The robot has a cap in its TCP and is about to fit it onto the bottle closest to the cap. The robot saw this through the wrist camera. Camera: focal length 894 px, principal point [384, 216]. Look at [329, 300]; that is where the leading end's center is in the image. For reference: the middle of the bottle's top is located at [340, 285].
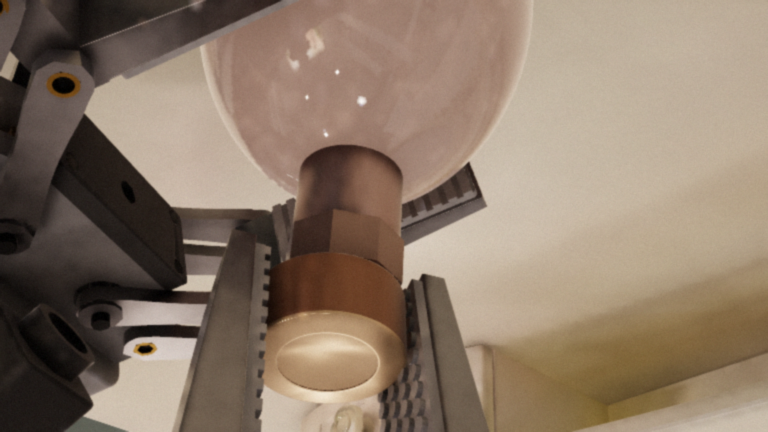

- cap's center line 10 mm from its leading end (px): [328, 342]
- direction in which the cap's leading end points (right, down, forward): [-0.01, -0.72, 0.69]
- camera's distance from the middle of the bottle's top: 17.5 cm
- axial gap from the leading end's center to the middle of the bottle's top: 3.4 mm
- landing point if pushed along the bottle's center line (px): [331, 285]
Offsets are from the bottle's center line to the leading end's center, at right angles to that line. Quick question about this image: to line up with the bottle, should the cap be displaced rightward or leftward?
It should be displaced rightward.
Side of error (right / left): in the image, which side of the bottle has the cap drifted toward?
Left
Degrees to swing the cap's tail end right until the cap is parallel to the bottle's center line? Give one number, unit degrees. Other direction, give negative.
-3
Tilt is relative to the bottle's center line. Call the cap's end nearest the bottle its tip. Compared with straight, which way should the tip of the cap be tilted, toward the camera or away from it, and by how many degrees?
Toward the camera, 8°
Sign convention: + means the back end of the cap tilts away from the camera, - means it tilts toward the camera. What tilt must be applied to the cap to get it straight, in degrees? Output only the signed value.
+8
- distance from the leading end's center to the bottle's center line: 1.9 mm
